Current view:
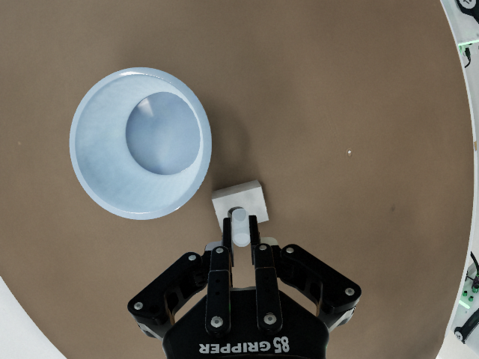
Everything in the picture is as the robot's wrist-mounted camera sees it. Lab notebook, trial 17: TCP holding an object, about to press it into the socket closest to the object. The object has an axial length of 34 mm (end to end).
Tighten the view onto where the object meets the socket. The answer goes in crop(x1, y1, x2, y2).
crop(190, 160, 290, 260)
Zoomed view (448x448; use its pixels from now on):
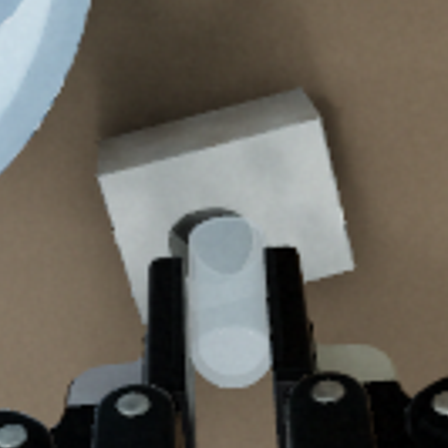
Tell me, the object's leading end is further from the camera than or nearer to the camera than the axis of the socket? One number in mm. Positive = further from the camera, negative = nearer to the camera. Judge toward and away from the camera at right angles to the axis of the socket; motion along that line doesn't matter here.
-0.3
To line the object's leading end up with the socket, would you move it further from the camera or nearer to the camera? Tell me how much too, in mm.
Further, 0.3 mm
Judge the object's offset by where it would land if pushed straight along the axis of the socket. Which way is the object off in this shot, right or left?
It's off to the right.
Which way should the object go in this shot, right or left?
It should go left.
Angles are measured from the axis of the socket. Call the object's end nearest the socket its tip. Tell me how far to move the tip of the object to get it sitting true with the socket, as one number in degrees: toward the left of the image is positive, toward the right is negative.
6°
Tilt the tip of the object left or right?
Left
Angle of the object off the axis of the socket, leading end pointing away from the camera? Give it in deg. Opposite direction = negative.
-13
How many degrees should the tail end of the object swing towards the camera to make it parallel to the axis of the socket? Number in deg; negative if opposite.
13
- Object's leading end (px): (228, 246)
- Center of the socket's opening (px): (211, 245)
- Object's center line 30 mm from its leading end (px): (232, 343)
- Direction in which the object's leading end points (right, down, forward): [-0.02, -0.46, 0.89]
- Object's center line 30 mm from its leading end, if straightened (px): (244, 308)
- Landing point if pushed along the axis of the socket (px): (226, 240)
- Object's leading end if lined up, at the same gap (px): (212, 251)
